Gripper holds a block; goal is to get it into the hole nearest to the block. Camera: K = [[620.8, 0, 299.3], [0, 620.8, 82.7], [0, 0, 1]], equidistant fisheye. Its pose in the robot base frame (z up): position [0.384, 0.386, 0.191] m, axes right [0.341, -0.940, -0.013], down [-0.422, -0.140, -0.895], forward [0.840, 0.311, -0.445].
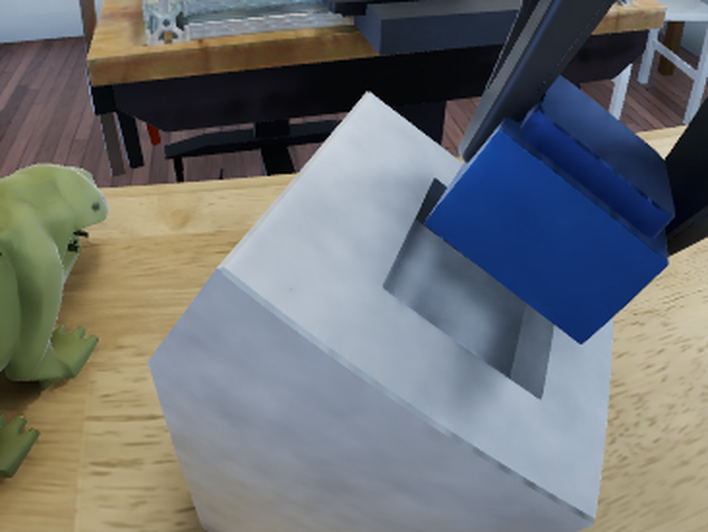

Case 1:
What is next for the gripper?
Tilt the block's back end 5° down in the image and 4° toward the camera, pivoting on its leading end. Twist it 7° counterclockwise, as seen from its back end. Shift the block 1.4 mm down in the image and 5.4 mm toward the camera. Then push it straight in.
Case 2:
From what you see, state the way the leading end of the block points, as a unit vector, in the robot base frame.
[-0.10, 0.46, -0.88]
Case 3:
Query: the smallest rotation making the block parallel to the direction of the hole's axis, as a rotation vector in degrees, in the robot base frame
[3, -5, -3]
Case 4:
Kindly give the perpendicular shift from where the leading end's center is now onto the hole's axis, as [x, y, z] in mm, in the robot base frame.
[-5.5, 1.0, 0.6]
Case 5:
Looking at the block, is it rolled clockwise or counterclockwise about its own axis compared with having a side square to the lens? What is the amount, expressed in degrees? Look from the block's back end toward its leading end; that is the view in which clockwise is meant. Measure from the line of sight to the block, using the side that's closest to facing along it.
counterclockwise, 12°
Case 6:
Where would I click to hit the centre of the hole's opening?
(485, 281)
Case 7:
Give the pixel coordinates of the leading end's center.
(521, 239)
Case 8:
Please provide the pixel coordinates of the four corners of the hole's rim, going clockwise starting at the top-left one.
(434, 177), (561, 274), (541, 401), (381, 287)
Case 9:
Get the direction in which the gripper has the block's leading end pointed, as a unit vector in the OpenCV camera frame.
[-0.45, 0.77, 0.45]
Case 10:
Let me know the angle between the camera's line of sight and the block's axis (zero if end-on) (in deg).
64°
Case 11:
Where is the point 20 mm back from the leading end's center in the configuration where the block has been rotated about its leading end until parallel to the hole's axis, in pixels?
(601, 164)
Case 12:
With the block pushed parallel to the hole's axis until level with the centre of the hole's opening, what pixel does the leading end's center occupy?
(493, 263)
